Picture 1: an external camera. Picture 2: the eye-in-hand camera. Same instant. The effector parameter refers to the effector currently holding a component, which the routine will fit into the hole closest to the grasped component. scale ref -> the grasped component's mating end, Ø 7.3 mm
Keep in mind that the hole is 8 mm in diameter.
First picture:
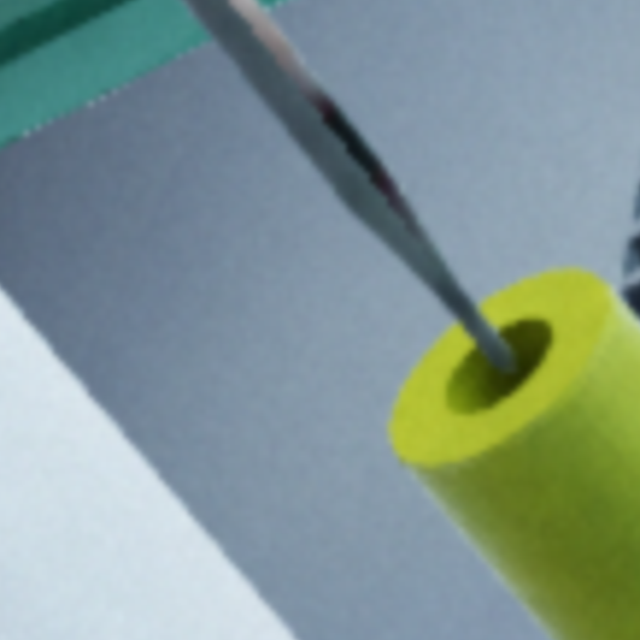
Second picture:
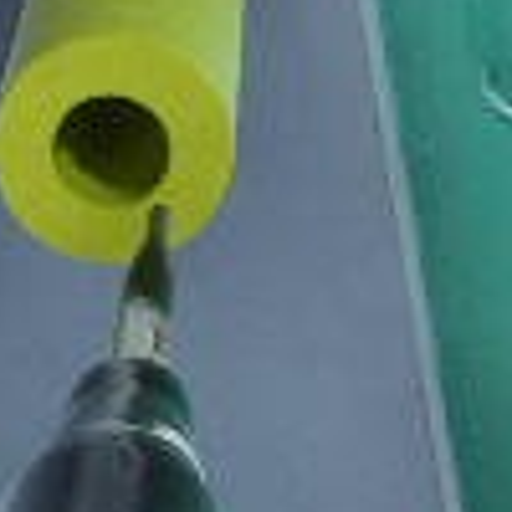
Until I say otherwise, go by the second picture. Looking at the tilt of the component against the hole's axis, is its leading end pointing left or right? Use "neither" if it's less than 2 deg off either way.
neither
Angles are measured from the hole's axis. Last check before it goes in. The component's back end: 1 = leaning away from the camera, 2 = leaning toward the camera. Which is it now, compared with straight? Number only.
2
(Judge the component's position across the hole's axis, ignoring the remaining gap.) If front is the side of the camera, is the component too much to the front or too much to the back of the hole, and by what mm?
Too much to the back, 2.9 mm.
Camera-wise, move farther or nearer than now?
Nearer
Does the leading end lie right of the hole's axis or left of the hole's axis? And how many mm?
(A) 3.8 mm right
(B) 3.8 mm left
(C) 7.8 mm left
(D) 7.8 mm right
A
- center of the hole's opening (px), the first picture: (498, 365)
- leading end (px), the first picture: (513, 372)
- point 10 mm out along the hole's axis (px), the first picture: (402, 250)
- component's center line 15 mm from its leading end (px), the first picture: (369, 190)
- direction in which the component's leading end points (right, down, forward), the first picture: [0.57, 0.69, 0.44]
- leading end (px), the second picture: (160, 207)
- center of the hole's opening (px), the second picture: (111, 151)
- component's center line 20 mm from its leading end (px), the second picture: (144, 315)
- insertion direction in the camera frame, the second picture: [0.04, -0.25, 0.97]
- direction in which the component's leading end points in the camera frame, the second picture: [0.05, -0.22, 0.97]
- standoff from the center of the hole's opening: 1.5 mm
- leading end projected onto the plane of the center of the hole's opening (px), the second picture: (161, 199)
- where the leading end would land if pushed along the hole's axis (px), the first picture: (527, 389)
